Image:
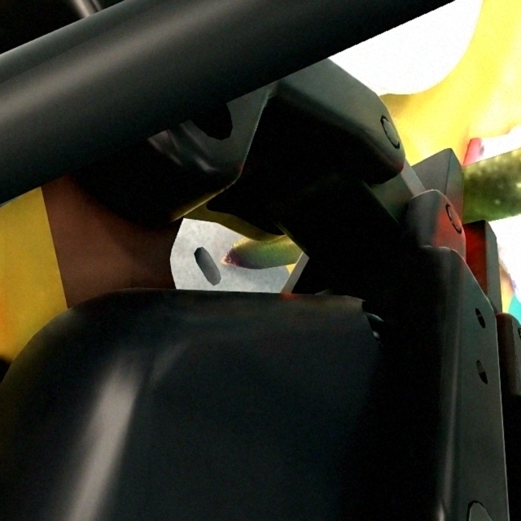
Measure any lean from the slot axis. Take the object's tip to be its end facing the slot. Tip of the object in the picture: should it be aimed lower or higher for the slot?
higher
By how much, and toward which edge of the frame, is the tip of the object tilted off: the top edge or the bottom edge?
8° toward the bottom edge
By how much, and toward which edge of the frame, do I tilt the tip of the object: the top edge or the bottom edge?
8° toward the top edge
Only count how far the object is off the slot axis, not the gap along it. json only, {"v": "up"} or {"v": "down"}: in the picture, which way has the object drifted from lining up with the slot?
{"v": "up"}
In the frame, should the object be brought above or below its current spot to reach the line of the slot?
Below
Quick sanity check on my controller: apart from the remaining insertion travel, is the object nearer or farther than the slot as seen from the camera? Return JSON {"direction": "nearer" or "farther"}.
{"direction": "farther"}
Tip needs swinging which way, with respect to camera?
Toward the camera.
